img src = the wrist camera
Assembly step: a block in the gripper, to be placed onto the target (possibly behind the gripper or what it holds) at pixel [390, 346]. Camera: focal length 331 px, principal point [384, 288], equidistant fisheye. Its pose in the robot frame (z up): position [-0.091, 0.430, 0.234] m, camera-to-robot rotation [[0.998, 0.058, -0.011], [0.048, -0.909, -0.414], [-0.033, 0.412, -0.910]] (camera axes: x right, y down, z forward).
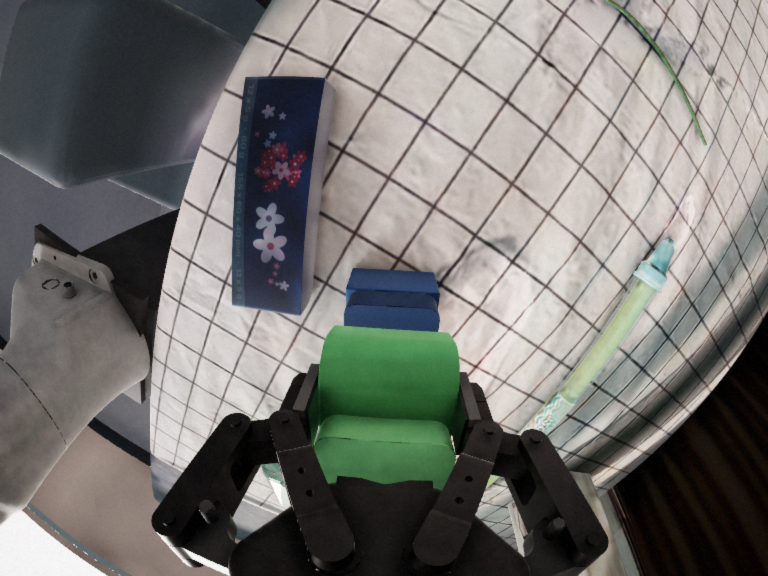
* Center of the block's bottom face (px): [387, 383]
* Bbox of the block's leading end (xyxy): [331, 324, 449, 432]
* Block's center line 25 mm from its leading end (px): [387, 403]
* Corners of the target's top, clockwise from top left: [343, 302], [442, 308], [430, 383], [344, 379]
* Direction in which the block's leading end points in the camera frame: [0.03, -0.12, 0.99]
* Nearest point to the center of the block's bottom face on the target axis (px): [388, 383]
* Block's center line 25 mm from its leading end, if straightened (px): [386, 415]
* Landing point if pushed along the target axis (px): [389, 346]

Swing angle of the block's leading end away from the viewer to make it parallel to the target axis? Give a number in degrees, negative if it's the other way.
-18

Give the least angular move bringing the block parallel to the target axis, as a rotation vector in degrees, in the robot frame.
[18, 0, 0]

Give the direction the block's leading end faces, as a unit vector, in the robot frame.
[0.01, -0.30, -0.95]

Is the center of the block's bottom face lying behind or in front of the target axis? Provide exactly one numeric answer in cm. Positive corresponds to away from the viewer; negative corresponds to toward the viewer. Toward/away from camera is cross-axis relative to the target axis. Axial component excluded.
-0.04
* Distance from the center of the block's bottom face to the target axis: 0.06 cm
